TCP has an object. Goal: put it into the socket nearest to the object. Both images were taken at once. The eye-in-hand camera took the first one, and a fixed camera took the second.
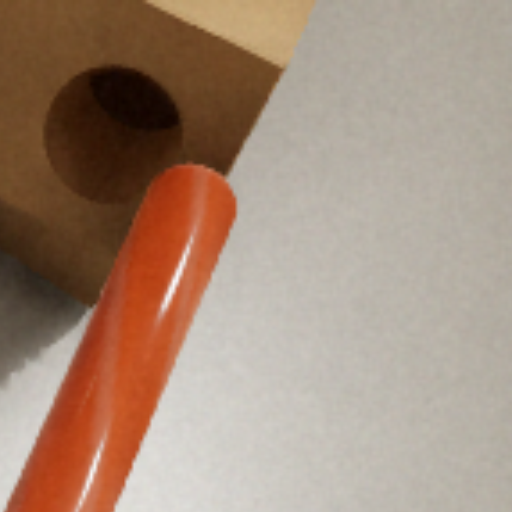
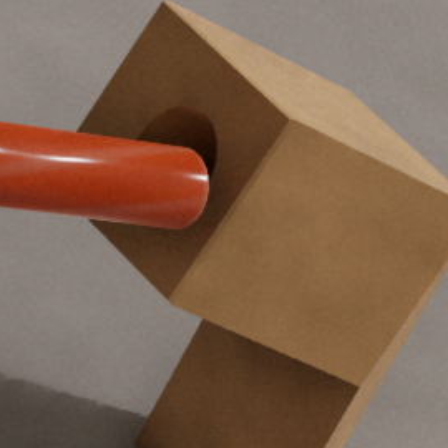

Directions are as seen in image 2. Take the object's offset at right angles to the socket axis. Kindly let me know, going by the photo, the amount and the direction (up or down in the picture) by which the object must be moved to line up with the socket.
Up, 1.6 mm
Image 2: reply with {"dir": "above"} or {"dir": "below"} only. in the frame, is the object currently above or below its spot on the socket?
{"dir": "below"}
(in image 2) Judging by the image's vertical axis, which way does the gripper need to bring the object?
Up
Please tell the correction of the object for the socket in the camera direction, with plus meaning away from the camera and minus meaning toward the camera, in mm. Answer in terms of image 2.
+9.5 mm
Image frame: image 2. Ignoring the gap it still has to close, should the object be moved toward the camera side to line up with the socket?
No
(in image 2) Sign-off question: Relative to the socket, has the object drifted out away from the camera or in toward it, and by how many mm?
In toward the camera, 9.5 mm
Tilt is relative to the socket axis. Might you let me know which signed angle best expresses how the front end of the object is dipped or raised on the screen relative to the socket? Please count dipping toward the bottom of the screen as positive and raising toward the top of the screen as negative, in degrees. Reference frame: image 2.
-13°
